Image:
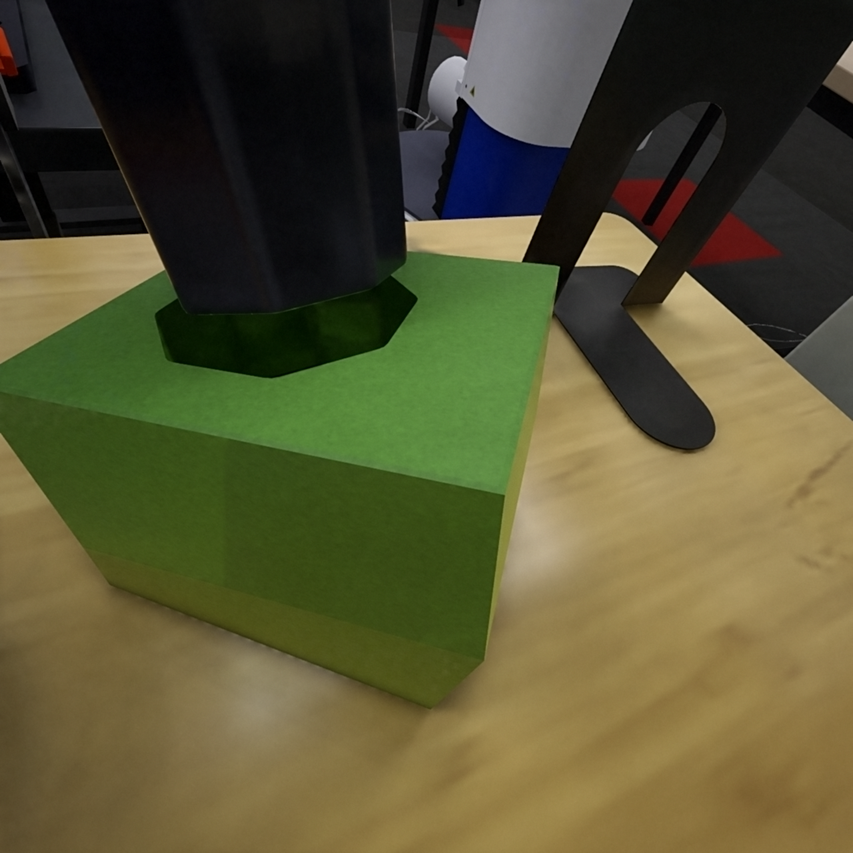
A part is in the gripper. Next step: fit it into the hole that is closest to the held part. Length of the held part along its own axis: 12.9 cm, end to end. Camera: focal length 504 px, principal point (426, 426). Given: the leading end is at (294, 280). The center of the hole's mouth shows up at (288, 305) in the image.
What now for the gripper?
Tilt the part's back end 3° right and 10° to the near side, pivoting on its leading end. Move the part 2.5 mm left and 2.5 mm to the near side. Then guide it straight in.
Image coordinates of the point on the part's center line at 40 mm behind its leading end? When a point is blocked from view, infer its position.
(245, 83)
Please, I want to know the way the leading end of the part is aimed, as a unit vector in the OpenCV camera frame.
[0.12, 0.85, 0.51]
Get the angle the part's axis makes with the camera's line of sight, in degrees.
78°
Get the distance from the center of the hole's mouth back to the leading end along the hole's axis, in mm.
5.2 mm
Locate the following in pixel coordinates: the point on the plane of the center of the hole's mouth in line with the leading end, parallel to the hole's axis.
(298, 300)
